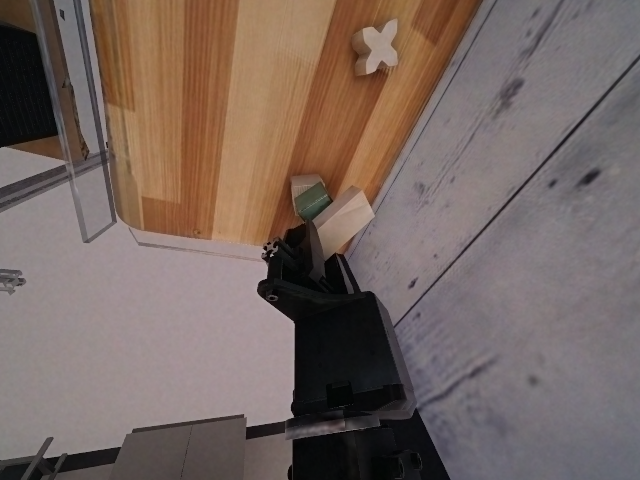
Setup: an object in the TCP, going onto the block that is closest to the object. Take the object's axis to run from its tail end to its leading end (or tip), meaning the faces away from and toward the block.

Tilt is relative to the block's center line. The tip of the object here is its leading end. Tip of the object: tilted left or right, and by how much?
Left by 16°
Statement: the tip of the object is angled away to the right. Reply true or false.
false
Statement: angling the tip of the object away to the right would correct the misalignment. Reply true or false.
true
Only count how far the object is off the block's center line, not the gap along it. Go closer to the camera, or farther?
Closer.
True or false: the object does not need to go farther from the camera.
True
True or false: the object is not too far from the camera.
False
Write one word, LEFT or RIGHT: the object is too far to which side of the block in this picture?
LEFT
